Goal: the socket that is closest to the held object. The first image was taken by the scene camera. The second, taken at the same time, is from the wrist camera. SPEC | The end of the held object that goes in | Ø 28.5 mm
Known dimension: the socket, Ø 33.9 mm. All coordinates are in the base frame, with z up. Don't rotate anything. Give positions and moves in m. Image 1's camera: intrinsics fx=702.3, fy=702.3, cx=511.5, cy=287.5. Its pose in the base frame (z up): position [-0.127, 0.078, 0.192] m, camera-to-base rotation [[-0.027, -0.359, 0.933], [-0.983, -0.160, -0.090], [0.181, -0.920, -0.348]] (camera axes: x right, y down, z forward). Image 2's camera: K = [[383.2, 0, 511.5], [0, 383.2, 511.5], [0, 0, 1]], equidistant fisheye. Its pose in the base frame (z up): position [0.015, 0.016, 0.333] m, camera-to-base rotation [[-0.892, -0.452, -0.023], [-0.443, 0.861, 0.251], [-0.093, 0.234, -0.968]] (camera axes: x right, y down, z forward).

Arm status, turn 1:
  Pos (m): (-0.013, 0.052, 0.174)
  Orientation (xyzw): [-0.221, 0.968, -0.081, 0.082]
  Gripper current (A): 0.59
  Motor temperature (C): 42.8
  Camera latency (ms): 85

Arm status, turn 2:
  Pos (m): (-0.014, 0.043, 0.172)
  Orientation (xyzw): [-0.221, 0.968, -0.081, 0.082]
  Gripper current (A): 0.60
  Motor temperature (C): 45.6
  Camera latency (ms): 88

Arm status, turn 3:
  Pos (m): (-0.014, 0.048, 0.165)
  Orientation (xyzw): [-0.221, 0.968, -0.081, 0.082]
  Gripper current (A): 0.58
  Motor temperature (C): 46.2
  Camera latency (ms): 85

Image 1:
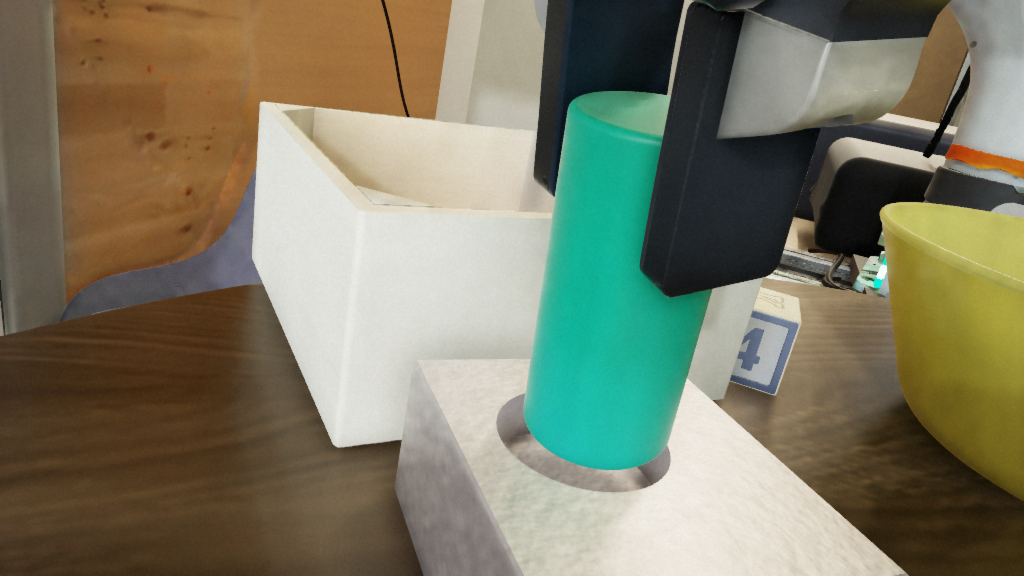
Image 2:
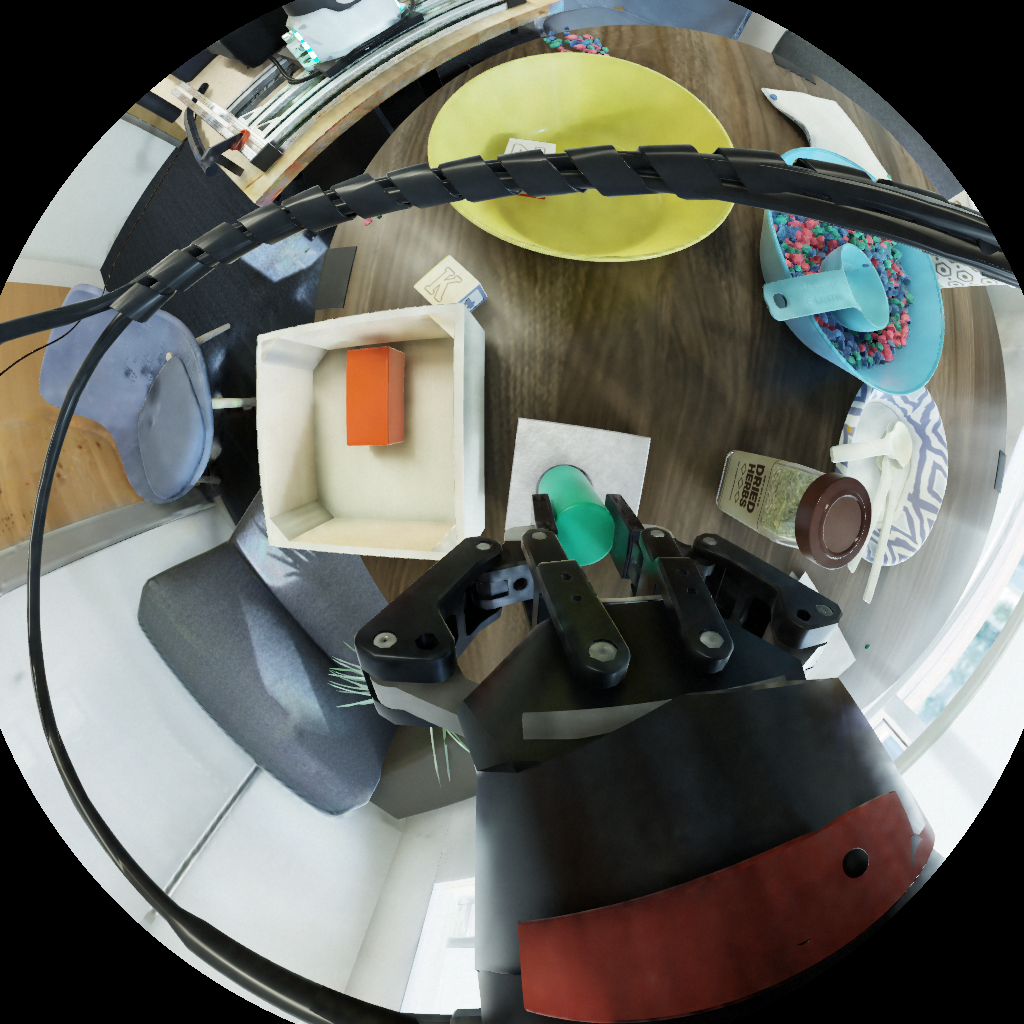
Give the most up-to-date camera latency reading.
85 ms
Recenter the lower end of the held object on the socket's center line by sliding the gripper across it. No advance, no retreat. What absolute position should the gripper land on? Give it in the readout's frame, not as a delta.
(-0.016, 0.050, 0.165)
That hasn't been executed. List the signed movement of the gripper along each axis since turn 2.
(0.000, 0.005, -0.007)
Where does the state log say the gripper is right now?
(-0.014, 0.048, 0.165)
